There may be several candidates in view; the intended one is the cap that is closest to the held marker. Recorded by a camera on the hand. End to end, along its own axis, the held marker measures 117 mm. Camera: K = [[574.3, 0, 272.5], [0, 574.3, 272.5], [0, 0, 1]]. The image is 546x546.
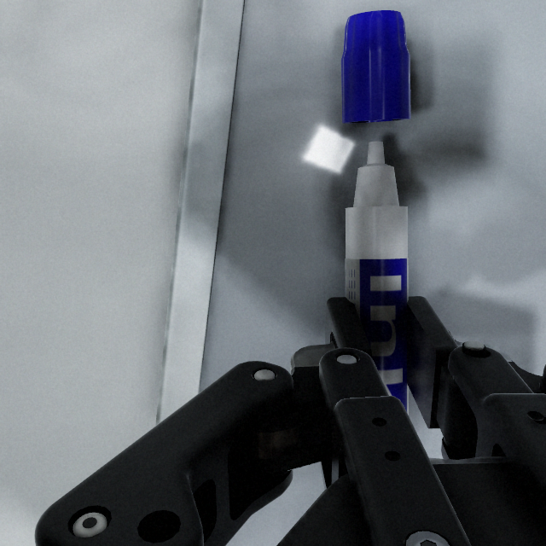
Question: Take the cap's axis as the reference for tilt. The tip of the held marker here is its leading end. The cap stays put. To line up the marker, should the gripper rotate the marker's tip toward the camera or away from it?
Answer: Rotate the tip 9° toward the camera.
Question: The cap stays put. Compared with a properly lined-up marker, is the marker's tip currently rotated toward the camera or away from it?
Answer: The tip is rotated 9° away from the camera.
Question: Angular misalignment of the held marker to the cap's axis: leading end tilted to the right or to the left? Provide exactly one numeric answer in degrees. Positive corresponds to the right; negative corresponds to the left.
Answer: 1
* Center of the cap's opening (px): [376, 120]
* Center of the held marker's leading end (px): [375, 142]
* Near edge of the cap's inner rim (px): [376, 120]
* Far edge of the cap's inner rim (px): [376, 121]
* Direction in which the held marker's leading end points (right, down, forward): [-0.01, -1.00, -0.06]
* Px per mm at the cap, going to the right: 3.7
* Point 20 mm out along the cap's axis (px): [377, 194]
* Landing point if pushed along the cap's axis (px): [375, 121]
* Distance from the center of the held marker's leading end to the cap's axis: 0.0050 m
